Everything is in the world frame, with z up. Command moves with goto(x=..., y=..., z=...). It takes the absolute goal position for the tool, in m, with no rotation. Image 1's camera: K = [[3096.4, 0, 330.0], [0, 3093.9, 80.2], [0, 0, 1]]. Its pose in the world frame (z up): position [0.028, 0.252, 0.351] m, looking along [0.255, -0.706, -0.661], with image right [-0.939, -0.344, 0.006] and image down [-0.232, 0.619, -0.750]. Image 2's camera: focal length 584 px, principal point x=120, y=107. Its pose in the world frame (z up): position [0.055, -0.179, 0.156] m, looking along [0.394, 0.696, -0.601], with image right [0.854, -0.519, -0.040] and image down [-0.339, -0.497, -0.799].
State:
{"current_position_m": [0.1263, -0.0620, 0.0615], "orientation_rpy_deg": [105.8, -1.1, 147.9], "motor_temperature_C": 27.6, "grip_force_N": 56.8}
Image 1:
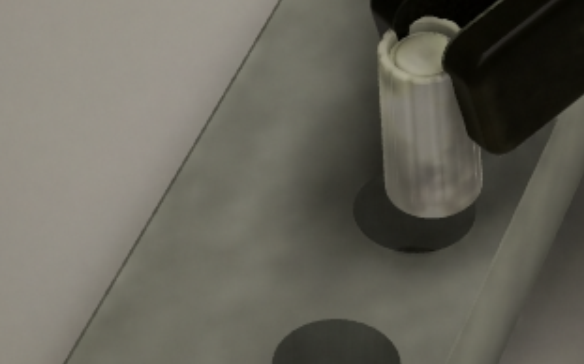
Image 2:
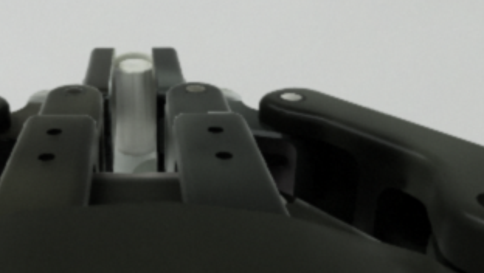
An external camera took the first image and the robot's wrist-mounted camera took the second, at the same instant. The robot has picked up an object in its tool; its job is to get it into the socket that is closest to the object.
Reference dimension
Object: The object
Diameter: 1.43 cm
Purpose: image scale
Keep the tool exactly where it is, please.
goto(x=0.1263, y=-0.0620, z=0.0615)
